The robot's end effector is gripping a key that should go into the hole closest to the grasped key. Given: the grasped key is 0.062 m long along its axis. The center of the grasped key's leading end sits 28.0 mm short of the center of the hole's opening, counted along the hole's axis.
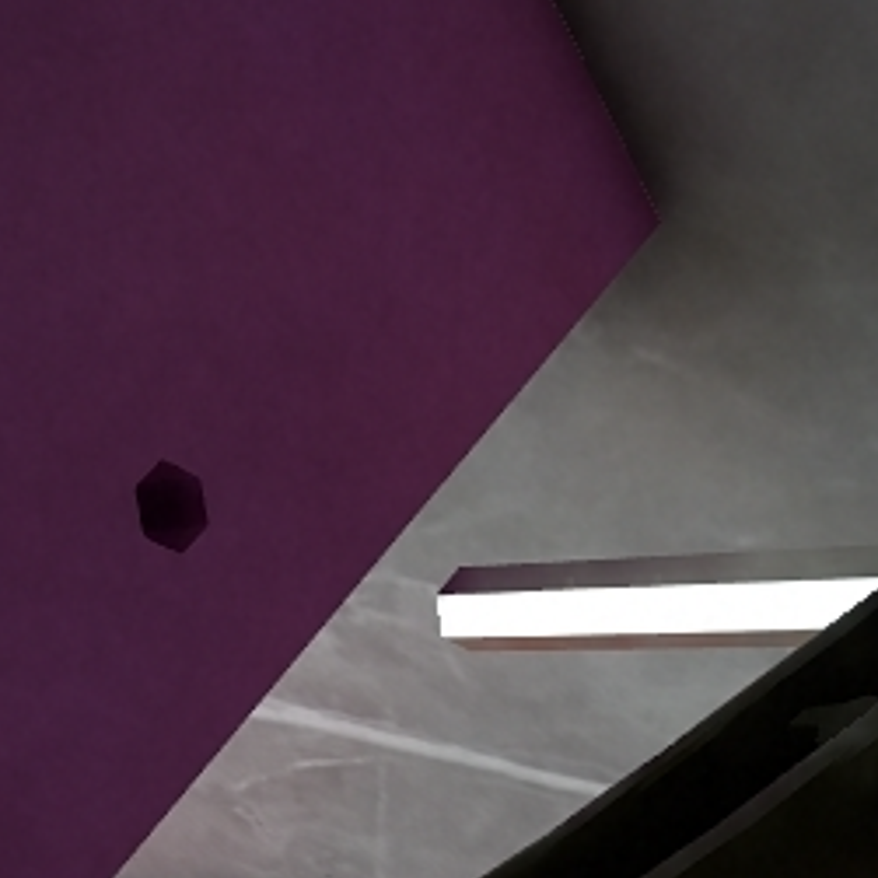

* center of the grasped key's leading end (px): (457, 609)
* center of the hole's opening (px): (172, 506)
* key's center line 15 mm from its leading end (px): (686, 604)
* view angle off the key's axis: 46°
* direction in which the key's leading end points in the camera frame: [-0.75, 0.01, 0.66]
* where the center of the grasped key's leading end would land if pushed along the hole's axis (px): (133, 622)

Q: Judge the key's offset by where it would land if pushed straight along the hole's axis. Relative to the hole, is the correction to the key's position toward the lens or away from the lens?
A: Away from the lens

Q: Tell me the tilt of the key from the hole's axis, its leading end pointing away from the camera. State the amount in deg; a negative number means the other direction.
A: 0
